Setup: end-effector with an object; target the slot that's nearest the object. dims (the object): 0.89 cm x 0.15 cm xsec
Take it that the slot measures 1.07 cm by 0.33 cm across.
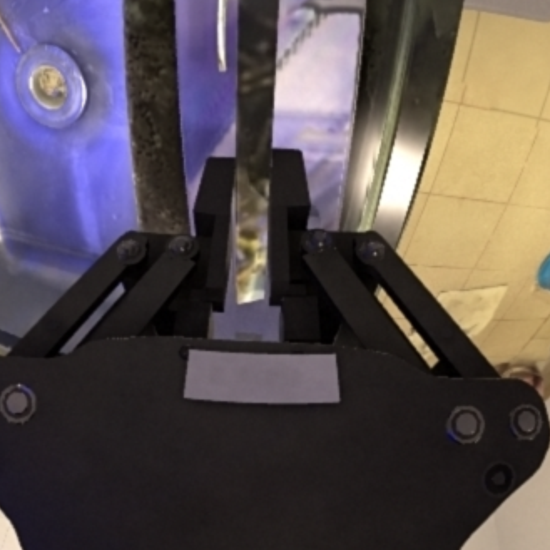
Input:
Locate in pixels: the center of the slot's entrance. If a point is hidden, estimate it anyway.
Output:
(248, 336)
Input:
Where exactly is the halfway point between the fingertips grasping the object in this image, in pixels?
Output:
(253, 168)
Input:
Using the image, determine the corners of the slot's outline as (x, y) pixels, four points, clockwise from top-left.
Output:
(234, 331), (263, 334), (262, 341), (233, 338)
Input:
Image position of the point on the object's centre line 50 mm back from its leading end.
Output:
(253, 159)
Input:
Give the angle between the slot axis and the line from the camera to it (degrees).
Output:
36 degrees
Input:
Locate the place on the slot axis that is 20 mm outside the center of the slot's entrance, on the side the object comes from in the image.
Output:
(246, 302)
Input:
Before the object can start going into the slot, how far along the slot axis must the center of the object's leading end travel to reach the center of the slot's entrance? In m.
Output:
0.0282 m
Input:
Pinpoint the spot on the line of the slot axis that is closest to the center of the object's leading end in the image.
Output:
(245, 286)
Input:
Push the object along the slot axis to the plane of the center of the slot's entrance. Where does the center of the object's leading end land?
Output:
(252, 349)
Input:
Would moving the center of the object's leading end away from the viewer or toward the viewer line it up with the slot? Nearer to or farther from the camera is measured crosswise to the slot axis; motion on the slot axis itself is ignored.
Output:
Away
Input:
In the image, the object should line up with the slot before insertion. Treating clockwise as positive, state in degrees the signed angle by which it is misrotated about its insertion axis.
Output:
-25°
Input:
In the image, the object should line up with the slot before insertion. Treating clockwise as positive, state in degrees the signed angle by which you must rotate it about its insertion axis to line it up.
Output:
+25°
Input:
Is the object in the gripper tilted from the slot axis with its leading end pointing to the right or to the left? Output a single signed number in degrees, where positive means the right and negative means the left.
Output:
-2
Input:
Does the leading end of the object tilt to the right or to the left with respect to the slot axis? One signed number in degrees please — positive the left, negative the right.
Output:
+2
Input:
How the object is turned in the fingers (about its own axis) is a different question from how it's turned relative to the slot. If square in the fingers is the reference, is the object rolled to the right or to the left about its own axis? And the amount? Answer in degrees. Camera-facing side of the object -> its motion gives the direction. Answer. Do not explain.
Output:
Right, 20 degrees
